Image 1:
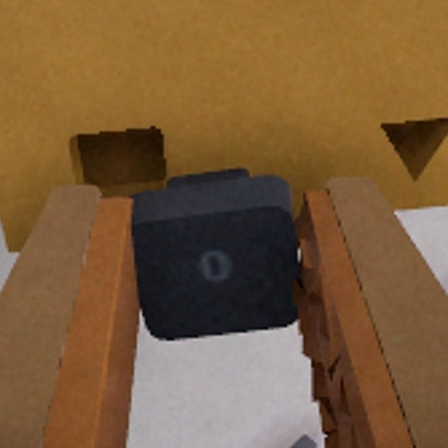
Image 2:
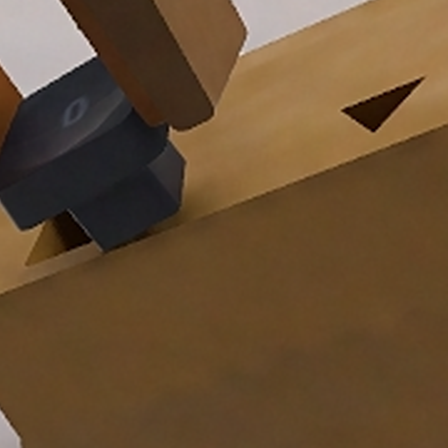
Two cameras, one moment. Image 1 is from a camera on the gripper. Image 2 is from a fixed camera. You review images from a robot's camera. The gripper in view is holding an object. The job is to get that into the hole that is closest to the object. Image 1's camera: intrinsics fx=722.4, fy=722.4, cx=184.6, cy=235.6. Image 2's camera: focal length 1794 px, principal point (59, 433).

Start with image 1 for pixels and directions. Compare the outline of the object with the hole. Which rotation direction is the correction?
Clockwise
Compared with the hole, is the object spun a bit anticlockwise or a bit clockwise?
anticlockwise
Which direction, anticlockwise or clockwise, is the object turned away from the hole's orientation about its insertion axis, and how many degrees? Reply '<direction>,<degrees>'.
anticlockwise,5
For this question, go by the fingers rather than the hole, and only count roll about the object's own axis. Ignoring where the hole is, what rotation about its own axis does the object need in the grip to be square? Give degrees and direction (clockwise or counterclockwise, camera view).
7° clockwise
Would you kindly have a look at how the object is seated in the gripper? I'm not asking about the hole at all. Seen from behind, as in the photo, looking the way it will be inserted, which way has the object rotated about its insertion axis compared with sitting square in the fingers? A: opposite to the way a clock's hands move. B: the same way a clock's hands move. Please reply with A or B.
A
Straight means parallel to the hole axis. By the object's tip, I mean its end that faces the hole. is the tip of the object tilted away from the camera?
no
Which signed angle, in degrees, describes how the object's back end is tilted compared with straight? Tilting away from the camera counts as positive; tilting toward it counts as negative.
+7°
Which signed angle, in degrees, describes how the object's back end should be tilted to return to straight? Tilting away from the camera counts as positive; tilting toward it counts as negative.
-7°
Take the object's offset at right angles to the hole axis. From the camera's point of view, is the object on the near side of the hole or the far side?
The far side.
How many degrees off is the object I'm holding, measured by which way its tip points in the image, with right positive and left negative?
4°
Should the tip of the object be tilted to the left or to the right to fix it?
The tip should be tilted to the left.
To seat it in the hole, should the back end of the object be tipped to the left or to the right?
right
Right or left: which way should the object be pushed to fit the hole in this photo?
It should be pushed to the left.
